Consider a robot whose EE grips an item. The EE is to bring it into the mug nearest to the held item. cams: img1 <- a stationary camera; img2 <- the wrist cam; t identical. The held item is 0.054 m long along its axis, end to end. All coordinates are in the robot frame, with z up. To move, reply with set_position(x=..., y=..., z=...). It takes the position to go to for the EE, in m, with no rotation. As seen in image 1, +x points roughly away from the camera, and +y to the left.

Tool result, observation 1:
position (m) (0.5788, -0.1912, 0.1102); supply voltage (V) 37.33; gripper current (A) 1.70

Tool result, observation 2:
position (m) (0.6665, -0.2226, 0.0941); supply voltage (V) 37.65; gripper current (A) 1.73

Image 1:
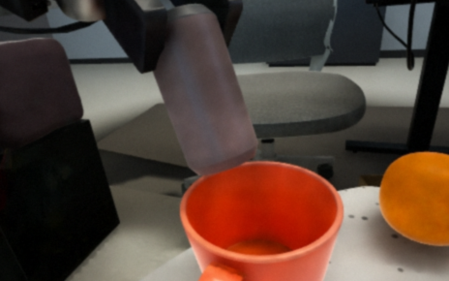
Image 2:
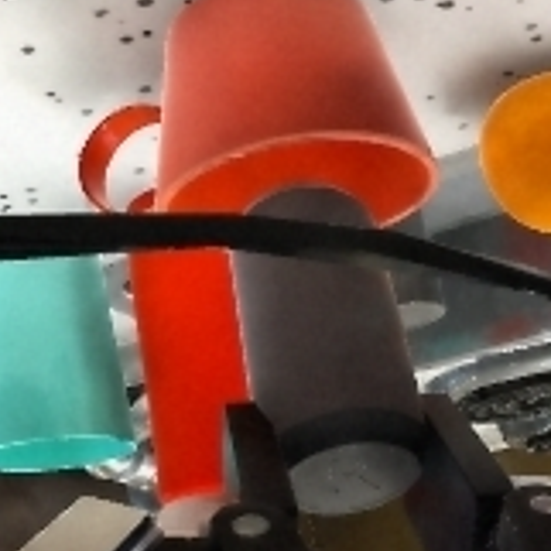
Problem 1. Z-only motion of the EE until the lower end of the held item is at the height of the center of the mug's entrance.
set_position(x=0.6665, y=-0.2226, z=0.0829)
